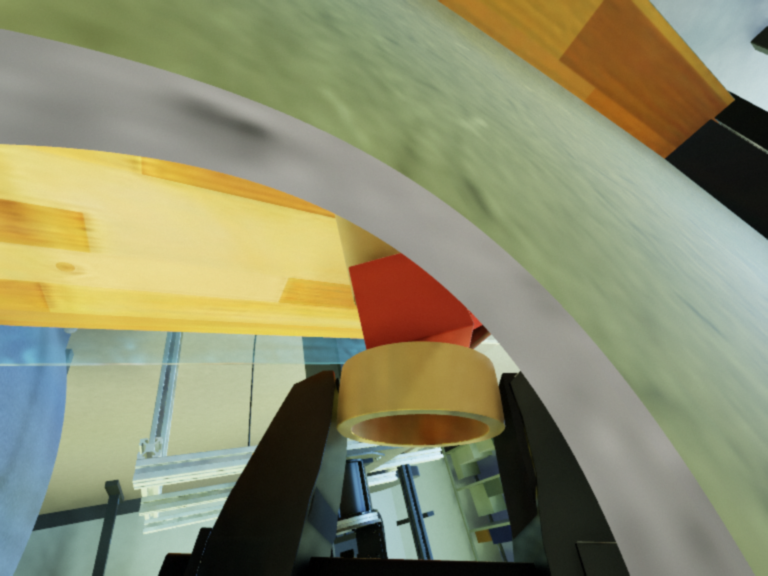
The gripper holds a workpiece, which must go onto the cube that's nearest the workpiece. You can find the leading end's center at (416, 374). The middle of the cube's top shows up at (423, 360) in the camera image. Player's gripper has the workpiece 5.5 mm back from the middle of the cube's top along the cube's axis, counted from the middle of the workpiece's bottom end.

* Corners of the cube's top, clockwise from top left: (366, 353), (475, 323), (467, 365), (381, 389)
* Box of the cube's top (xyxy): [366, 323, 475, 389]
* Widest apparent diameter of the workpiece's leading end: 153 px
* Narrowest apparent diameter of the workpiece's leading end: 56 px
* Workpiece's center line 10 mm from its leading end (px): (418, 412)
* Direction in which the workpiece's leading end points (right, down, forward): [0.01, -0.82, 0.58]
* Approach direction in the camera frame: [-0.23, -0.79, 0.57]
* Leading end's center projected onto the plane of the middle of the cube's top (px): (411, 356)
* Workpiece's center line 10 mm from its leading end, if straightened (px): (427, 410)

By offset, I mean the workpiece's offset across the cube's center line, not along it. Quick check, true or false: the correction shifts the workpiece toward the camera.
False

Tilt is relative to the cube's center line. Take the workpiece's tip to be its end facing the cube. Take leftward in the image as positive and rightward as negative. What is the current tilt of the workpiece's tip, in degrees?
-14°

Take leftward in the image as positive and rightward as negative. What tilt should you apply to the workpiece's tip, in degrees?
14°
